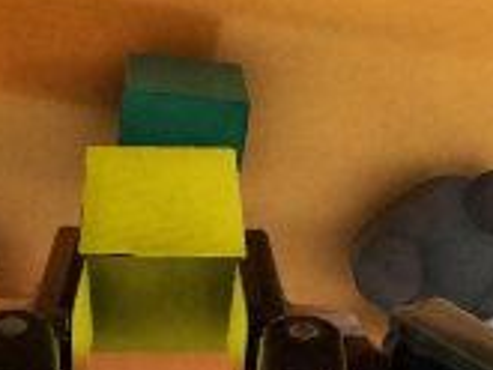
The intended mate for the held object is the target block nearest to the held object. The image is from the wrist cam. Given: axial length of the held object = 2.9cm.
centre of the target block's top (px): (179, 155)
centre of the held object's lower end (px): (159, 198)
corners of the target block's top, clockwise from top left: (122, 88), (252, 102), (234, 218), (109, 205)
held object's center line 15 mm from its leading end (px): (160, 252)
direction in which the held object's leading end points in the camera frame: [-0.02, -0.49, 0.87]
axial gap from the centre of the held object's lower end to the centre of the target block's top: 26 mm
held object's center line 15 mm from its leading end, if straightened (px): (158, 233)
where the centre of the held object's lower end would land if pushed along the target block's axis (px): (160, 149)
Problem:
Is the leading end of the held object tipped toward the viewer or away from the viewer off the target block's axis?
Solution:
toward
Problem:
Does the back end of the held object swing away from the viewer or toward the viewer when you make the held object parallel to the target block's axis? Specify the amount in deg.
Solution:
18° toward
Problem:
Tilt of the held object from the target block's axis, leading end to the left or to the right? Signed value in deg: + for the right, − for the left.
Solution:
-1
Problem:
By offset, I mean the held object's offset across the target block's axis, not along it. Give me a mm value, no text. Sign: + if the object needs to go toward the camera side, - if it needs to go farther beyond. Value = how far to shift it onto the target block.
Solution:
-2
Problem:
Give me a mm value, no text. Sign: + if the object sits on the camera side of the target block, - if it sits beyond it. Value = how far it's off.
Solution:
2
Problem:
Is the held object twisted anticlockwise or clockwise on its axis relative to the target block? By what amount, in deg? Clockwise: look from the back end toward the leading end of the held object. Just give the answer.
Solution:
5° anticlockwise
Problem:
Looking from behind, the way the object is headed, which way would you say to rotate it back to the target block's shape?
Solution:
Clockwise.
